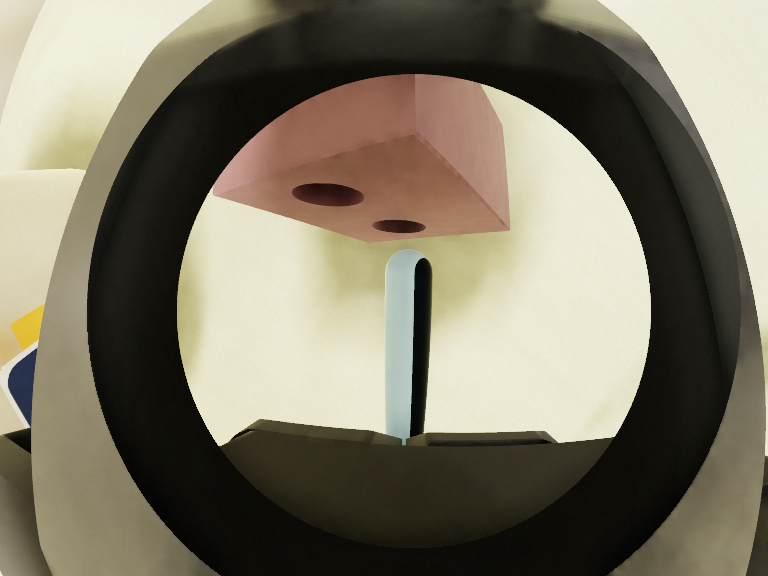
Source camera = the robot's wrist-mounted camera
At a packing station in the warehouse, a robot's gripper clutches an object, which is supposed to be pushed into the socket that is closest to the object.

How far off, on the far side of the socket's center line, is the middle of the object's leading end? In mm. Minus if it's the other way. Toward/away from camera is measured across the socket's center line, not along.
-3.2
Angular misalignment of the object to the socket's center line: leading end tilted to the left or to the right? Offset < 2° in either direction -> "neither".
neither
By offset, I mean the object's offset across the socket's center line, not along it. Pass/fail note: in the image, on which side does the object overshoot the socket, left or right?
Right
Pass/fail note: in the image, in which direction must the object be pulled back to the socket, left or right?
Left
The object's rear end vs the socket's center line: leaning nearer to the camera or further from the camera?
Nearer
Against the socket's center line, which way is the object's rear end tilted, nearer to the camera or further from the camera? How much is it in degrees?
Nearer, 5°
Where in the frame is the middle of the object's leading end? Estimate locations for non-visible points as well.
(409, 249)
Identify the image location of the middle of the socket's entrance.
(399, 226)
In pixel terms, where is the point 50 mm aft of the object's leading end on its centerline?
(402, 419)
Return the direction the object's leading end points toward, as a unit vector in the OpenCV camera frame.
[0.04, -0.99, 0.15]
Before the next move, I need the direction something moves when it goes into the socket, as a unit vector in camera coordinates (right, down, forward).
[0.02, -1.00, 0.07]
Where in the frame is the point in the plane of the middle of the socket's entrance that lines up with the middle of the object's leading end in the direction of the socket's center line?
(409, 224)
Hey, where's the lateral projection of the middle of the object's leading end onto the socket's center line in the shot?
(398, 251)
